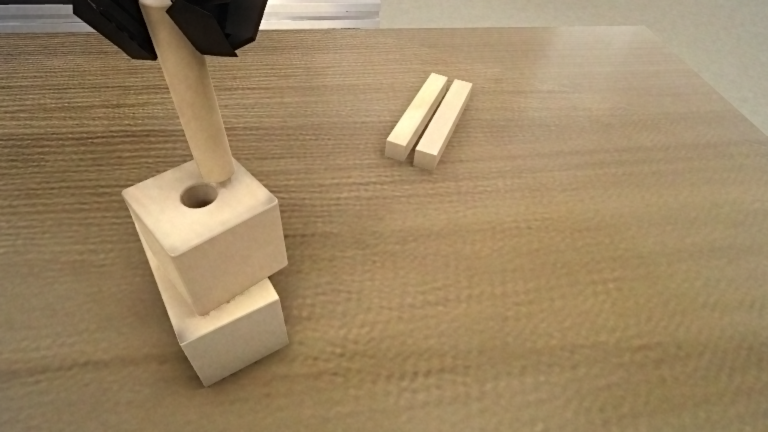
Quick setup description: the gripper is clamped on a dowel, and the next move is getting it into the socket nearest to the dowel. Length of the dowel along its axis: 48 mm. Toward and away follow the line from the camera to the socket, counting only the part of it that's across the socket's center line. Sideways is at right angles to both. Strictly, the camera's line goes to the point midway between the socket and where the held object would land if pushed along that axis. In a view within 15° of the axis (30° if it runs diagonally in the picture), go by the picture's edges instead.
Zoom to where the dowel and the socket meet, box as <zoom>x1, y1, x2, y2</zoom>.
<zoom>100, 70, 290, 260</zoom>
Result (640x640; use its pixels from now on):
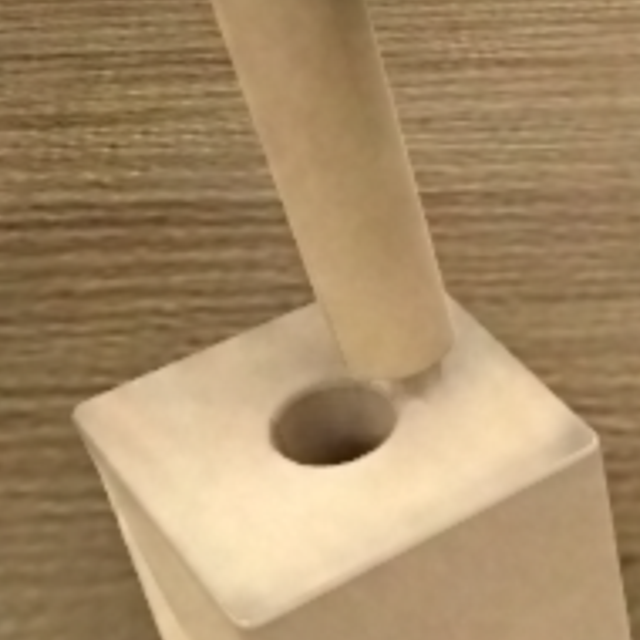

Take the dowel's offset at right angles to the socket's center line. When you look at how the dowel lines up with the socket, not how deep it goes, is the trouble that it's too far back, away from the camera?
Yes

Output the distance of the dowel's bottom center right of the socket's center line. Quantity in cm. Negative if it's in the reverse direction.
+0.64

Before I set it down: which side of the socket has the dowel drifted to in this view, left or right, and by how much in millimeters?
Right, 6.4 millimeters
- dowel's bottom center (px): (396, 343)
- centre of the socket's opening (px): (333, 419)
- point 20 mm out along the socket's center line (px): (262, 216)
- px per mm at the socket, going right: 13.5
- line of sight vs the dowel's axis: 48.6°
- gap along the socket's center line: 0.22 cm
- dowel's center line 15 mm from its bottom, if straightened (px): (353, 193)
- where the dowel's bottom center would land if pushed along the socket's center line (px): (402, 363)
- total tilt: 1.1°
